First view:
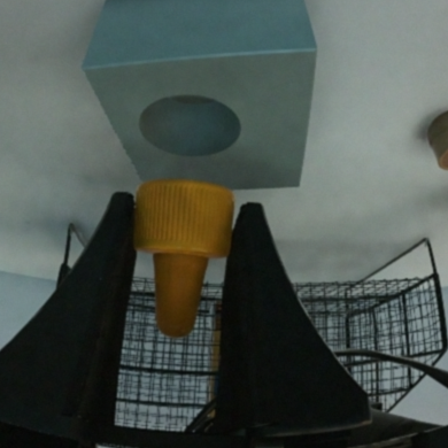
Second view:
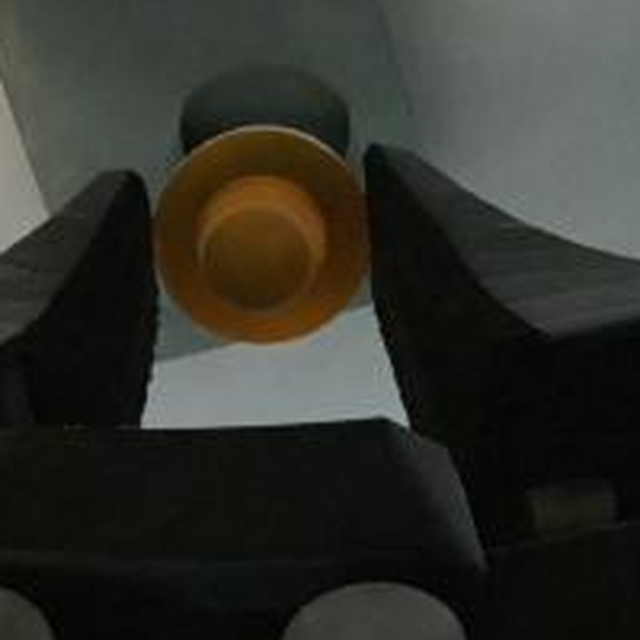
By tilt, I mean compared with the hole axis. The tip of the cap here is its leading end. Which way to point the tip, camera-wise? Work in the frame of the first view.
Away from the camera.
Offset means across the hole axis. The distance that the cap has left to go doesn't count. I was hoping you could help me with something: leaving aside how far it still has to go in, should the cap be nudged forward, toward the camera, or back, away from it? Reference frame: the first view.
back
